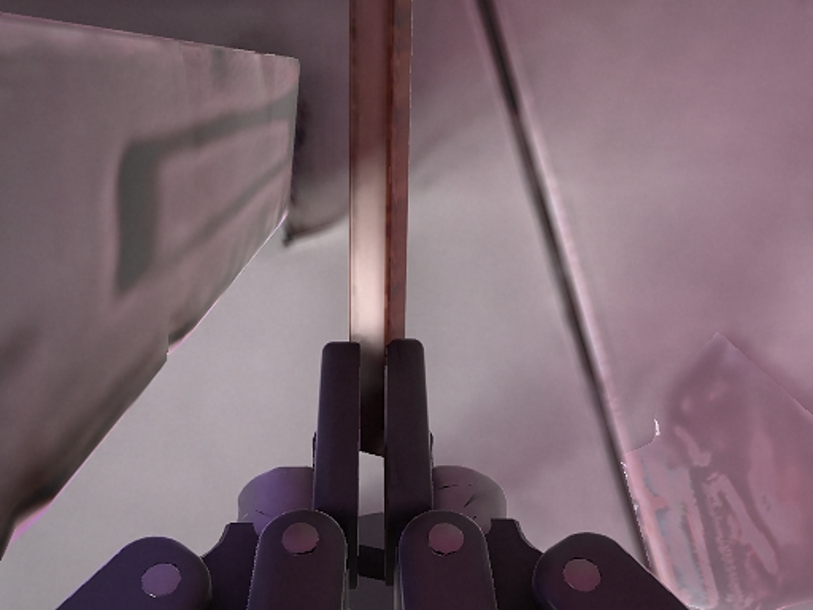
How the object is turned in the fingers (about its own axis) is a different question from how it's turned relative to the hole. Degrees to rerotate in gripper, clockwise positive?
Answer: -27°
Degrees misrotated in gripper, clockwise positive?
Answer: +27°
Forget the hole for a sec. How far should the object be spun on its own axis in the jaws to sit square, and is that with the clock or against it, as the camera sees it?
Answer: 27 degrees against the clock
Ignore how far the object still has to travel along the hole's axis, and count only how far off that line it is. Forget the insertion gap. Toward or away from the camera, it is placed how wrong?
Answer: Too much toward the camera
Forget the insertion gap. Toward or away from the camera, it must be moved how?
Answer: Away from the camera
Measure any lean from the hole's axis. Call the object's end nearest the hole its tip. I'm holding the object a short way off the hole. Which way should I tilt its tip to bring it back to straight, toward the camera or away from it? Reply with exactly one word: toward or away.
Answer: away
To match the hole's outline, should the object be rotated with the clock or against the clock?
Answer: against
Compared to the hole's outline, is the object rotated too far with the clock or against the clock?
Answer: with
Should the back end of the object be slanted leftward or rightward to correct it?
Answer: It should be slanted rightward.
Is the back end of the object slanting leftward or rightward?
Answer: It slants leftward.
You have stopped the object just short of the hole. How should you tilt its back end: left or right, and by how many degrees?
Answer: Right, 13°
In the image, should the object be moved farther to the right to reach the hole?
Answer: Yes
